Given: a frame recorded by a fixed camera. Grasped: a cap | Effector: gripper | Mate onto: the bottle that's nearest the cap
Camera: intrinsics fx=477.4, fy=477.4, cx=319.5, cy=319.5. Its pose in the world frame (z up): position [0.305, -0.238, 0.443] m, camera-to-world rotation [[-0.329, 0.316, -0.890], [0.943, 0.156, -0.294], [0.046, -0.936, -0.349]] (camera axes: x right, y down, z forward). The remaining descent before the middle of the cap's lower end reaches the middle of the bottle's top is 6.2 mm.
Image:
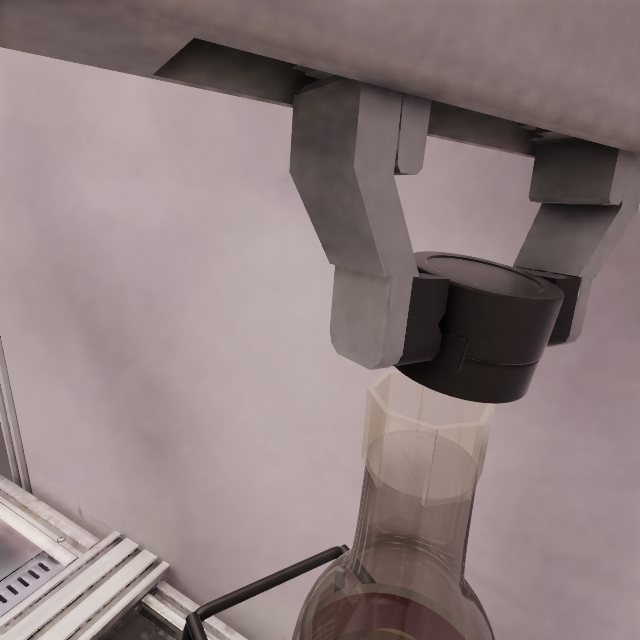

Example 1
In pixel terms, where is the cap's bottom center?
[454, 365]

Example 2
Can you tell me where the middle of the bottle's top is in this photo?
[430, 394]

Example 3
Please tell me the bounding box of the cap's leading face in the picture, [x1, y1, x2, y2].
[384, 335, 527, 404]

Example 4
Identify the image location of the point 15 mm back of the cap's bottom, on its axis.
[472, 306]

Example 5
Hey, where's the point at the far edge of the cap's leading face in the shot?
[456, 341]

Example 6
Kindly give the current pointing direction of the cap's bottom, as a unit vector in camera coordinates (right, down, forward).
[-0.17, 0.92, 0.36]

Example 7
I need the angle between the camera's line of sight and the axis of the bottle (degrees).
62 deg

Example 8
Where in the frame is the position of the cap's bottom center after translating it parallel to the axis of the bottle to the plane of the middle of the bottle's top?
[450, 389]

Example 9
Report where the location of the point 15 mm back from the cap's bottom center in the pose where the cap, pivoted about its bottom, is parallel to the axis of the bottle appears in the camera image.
[464, 305]

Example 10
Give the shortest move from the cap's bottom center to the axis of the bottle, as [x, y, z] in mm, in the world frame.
[4.7, -4.1, 0.0]

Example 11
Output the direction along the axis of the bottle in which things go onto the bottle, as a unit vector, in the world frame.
[0.00, 0.00, -1.00]

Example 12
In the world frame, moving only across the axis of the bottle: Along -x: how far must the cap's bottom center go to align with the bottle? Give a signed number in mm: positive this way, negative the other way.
-4.7

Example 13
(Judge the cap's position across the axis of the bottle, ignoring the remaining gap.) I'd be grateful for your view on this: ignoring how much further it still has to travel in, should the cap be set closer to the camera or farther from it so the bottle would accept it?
closer

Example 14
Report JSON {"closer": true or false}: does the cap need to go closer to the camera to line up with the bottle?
{"closer": true}

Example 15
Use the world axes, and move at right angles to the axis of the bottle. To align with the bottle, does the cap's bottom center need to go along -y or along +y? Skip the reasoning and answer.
-y

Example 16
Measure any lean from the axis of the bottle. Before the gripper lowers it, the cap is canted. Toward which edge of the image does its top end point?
Right

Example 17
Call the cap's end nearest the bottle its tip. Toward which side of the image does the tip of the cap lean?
Left
